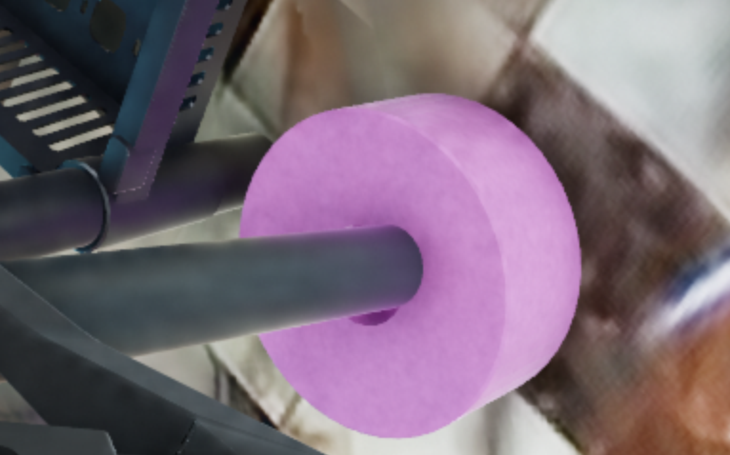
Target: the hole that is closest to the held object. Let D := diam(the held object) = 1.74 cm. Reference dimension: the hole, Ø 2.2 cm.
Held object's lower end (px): [387, 266]
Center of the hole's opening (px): [362, 275]
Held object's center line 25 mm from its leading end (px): [314, 276]
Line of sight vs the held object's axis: 34.8°
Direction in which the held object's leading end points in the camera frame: [0.60, -0.02, 0.80]
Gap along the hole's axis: 4 mm
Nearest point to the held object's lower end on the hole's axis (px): [351, 279]
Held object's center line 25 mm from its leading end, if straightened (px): [312, 292]
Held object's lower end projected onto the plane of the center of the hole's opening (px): [398, 262]
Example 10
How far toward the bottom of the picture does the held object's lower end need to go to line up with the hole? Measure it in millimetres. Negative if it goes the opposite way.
0
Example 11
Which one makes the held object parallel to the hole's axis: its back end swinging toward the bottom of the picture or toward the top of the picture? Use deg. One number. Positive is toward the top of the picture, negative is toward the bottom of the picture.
-6.4
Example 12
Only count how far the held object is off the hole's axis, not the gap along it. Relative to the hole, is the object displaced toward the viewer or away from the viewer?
Toward the viewer
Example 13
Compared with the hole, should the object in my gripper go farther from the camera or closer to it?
It should go farther from the camera.
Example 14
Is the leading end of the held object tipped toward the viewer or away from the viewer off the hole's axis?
Away
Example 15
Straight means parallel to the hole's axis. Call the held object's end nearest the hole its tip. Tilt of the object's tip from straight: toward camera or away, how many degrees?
Away, 3.8°
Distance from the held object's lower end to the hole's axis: 11 mm
